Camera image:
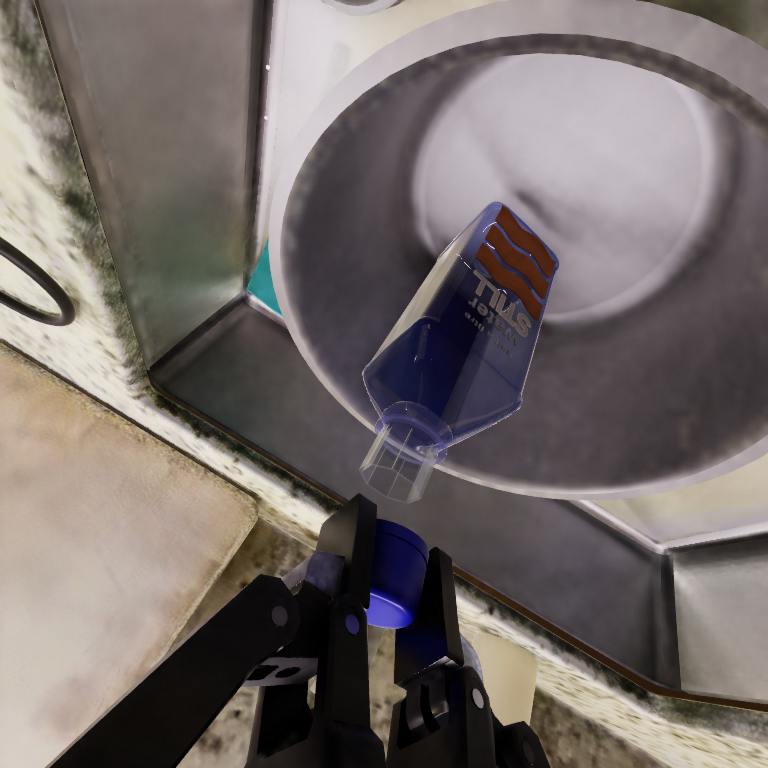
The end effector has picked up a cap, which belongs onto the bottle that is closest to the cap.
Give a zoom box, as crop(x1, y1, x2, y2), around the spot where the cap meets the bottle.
crop(310, 400, 540, 630)
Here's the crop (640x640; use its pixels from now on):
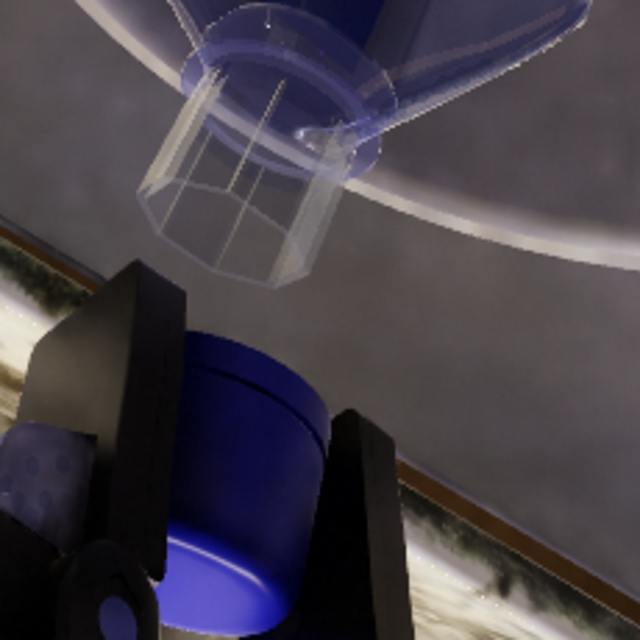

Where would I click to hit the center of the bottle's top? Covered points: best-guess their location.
[220, 234]

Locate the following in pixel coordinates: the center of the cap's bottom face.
[209, 399]

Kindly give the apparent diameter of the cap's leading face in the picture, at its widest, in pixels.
247 px

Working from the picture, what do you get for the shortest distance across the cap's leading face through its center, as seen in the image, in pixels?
118 px

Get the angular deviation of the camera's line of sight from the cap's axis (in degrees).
64 deg

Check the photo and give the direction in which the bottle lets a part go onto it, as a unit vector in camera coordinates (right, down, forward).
[0.41, -0.68, 0.60]

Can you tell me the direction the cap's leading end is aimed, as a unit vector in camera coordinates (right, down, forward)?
[0.25, -0.62, 0.74]

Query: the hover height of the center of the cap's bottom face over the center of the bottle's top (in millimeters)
20 mm

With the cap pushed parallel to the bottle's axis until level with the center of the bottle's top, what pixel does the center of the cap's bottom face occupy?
[267, 268]

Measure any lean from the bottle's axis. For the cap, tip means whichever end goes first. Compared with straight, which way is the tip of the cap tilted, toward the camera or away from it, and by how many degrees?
Away from the camera, 10°

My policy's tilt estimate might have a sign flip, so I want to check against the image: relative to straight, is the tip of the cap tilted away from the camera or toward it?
The tip is tilted away from the camera.

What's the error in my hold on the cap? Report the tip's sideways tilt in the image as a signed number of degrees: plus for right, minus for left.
-8°

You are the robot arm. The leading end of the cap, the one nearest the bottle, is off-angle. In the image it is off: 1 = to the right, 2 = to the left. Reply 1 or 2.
2

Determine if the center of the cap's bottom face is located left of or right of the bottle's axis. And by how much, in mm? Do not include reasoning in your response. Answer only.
Right, 8 mm

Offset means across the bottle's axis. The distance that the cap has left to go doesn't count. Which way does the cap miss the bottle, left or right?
right

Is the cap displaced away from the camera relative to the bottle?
Yes

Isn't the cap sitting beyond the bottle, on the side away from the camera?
Yes

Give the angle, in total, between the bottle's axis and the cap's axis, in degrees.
12 deg
